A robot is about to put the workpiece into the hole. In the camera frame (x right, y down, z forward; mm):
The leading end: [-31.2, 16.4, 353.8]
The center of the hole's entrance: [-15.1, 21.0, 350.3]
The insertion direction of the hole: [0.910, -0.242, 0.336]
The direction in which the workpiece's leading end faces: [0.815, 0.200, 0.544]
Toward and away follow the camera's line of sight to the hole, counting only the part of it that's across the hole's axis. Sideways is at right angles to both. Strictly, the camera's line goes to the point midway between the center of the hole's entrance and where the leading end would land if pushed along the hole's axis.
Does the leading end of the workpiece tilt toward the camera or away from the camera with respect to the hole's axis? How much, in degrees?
away, 17.6 degrees
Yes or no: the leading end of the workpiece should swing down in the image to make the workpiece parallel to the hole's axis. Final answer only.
no
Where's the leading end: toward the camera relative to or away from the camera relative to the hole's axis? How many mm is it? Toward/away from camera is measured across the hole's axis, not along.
away, 7.9 mm
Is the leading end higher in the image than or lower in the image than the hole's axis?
higher
